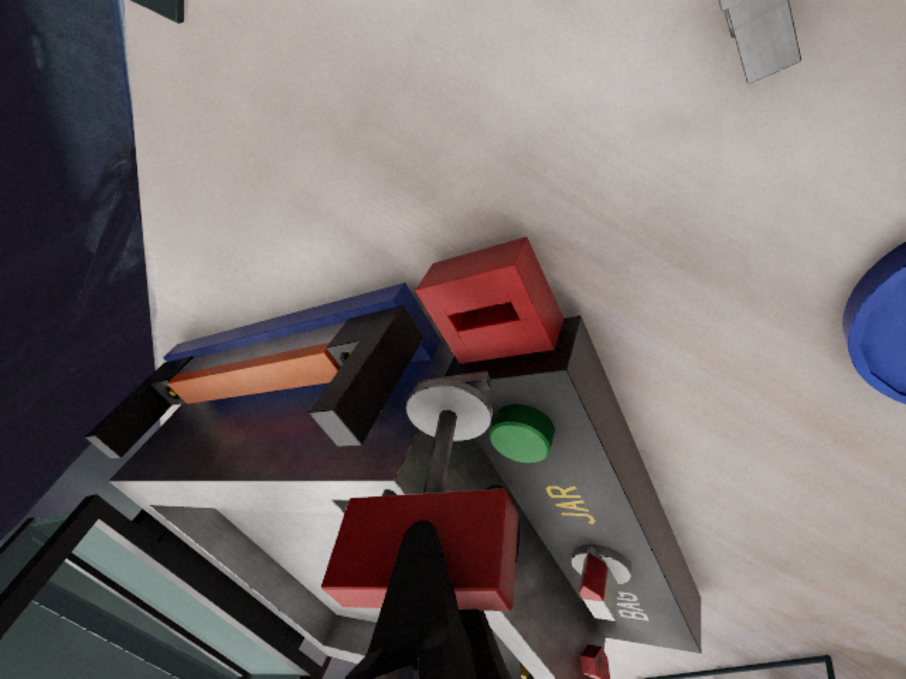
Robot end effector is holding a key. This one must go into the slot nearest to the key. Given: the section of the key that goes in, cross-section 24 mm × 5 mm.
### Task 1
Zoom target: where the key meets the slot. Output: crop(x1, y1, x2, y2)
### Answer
crop(240, 220, 620, 600)
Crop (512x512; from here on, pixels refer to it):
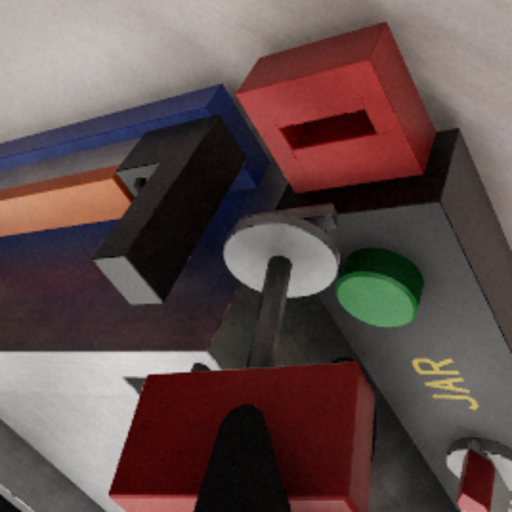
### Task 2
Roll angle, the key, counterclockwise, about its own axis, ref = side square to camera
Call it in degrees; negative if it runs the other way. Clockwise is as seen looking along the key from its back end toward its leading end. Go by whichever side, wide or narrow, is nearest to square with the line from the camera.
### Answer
27.4
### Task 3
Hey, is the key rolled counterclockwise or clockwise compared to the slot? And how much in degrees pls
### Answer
Clockwise, 8.3°
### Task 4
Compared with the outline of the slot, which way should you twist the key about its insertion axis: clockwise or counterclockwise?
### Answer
Twist it counterclockwise.
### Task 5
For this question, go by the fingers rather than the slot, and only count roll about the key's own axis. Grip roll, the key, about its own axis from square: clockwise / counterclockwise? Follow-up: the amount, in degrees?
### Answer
Clockwise, 8.6°
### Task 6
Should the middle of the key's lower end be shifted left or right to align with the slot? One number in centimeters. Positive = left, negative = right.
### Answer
0.06
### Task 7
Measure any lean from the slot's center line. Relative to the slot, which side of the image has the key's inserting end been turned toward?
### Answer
Left
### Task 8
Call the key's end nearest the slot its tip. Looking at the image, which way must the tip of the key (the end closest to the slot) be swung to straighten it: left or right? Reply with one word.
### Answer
right
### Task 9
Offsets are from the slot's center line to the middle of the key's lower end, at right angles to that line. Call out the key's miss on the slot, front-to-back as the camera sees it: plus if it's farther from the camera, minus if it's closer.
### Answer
-2.6 mm
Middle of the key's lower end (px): (289, 213)
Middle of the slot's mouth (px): (326, 130)
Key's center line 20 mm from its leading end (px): (276, 281)
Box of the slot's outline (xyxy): [279, 110, 375, 149]
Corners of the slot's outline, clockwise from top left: (279, 128), (364, 110), (375, 133), (291, 149)
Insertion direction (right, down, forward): [0.33, -0.64, 0.69]
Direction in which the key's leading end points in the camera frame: [0.15, -0.68, 0.72]
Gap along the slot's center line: 3.43 cm
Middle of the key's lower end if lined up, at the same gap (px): (284, 218)
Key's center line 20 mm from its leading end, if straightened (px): (259, 277)
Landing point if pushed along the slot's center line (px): (331, 125)
